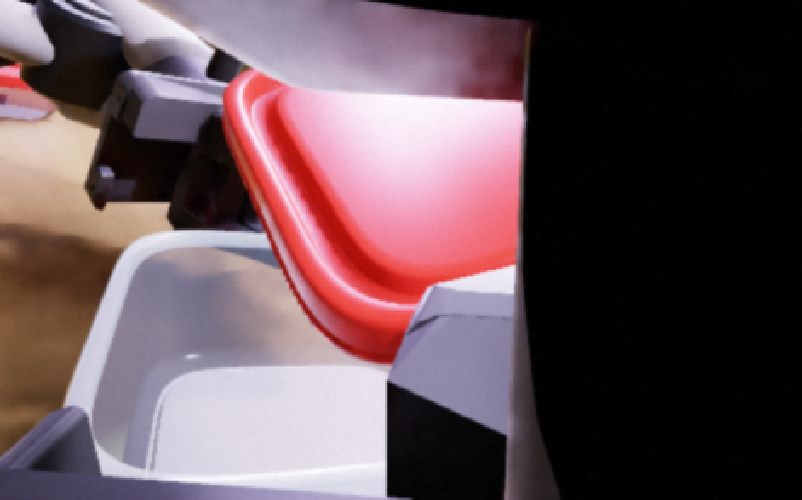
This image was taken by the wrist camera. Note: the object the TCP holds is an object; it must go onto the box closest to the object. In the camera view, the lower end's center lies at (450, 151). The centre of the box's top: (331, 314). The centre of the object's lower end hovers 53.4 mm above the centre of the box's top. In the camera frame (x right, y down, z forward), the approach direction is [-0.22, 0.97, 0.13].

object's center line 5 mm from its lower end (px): (449, 138)
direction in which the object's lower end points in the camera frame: [-0.06, 0.85, 0.52]
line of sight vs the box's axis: 66 degrees
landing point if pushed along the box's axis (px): (418, 306)
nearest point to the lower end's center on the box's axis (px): (363, 142)
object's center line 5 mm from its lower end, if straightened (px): (453, 136)
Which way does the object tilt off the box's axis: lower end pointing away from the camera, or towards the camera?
away
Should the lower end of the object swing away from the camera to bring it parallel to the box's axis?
no
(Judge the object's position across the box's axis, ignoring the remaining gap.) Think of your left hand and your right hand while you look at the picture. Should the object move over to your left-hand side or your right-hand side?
It should move over to the left-hand side.
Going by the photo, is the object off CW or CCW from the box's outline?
It's off 9° CCW.
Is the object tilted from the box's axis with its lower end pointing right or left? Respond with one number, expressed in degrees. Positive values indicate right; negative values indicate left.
12
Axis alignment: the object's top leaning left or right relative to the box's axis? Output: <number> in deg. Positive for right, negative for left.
-12
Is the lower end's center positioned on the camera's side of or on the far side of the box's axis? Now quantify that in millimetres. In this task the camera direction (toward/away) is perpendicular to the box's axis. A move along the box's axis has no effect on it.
15.8 mm to the far side
